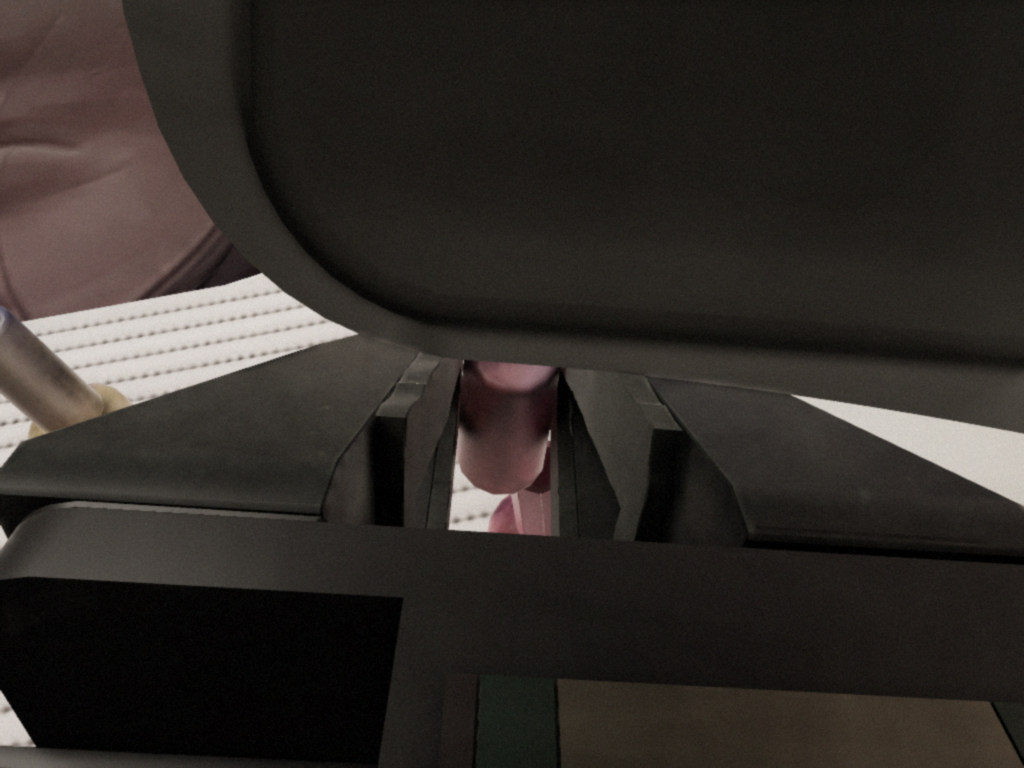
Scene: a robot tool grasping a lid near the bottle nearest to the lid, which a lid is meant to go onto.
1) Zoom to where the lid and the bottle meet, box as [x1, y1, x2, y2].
[410, 340, 640, 570]
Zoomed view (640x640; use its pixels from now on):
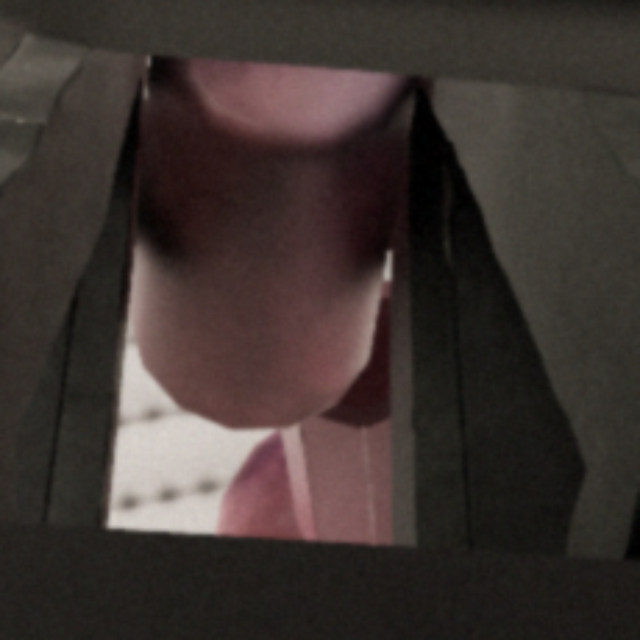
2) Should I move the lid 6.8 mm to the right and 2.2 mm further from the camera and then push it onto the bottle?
No. Swing the lid's top 8° to the left and 2° further from the camera, pivoting on its leading end. Then make that move, and guide it straight on.
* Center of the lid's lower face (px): [251, 321]
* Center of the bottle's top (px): [357, 347]
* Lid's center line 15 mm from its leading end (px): [267, 205]
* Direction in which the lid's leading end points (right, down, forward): [-0.07, 0.54, 0.84]
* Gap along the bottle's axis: 9.7 mm
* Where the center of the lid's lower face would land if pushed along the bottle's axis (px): [264, 388]
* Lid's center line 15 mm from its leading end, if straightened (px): [229, 199]
